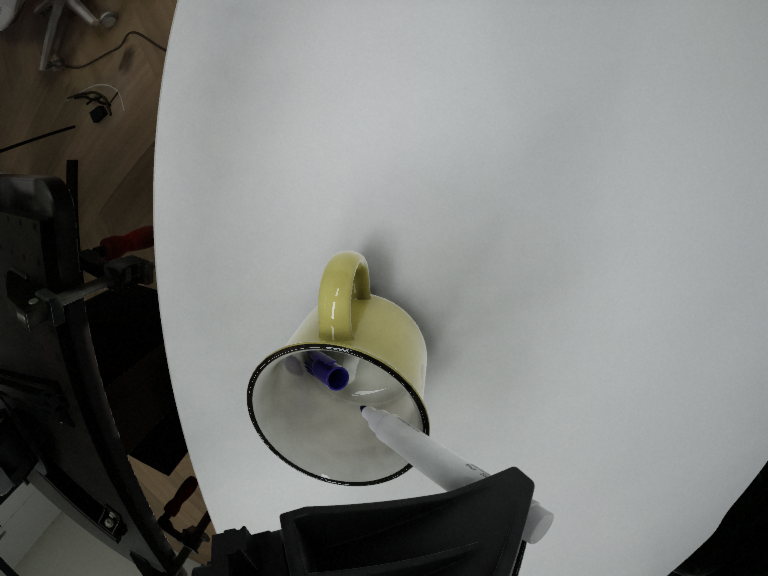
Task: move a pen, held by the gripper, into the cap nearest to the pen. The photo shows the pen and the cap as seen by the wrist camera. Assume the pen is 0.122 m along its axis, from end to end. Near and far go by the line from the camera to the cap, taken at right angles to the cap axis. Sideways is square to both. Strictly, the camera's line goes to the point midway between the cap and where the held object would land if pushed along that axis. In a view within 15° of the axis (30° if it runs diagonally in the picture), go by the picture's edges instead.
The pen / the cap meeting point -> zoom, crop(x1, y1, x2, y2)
crop(310, 360, 410, 460)
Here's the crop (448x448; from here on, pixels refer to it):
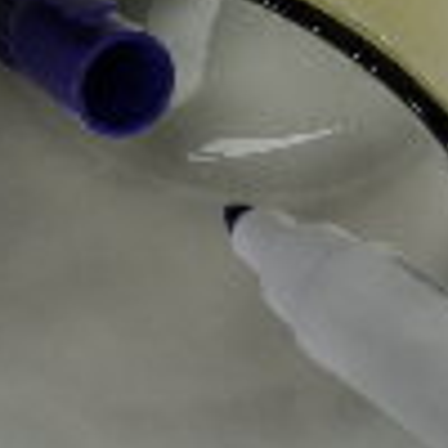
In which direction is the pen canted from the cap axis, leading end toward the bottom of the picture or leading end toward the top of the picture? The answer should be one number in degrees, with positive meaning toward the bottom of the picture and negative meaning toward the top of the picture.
-1
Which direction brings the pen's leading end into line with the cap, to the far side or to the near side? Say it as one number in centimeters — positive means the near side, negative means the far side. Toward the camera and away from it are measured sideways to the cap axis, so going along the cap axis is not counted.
0.63
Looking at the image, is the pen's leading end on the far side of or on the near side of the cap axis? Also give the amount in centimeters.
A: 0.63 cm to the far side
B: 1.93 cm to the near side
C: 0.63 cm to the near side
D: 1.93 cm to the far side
A
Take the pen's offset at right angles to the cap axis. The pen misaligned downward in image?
Yes
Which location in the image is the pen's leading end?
[228, 209]
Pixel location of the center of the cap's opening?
[125, 85]
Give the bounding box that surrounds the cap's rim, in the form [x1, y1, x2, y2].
[82, 40, 167, 129]
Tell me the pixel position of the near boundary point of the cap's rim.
[92, 60]
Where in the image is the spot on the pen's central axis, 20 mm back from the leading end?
[311, 272]
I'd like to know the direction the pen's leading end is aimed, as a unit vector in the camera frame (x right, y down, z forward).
[-0.53, -0.09, 0.85]
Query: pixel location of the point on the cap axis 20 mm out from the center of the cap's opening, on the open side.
[196, 132]
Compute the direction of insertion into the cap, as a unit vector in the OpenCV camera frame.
[-0.55, -0.09, 0.83]
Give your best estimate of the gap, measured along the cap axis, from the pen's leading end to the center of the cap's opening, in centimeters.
2.65
